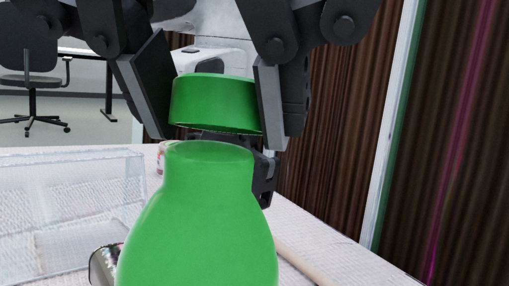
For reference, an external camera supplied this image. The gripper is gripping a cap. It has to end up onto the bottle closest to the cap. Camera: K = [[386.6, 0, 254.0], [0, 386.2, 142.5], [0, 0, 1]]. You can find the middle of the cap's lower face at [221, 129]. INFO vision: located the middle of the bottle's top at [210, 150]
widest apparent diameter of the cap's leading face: 106 px
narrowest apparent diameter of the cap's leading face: 6 px
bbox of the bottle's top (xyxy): [165, 139, 253, 163]
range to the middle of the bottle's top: 14.7 cm
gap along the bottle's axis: 8 mm
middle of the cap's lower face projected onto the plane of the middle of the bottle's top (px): [219, 149]
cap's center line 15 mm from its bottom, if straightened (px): [225, 90]
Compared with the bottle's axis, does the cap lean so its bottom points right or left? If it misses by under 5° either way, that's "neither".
neither
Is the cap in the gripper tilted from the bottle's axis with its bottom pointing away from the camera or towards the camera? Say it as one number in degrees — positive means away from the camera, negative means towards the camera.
-15.2
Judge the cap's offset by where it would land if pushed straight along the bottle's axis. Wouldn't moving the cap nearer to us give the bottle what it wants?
Yes
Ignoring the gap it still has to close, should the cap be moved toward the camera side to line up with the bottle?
Yes
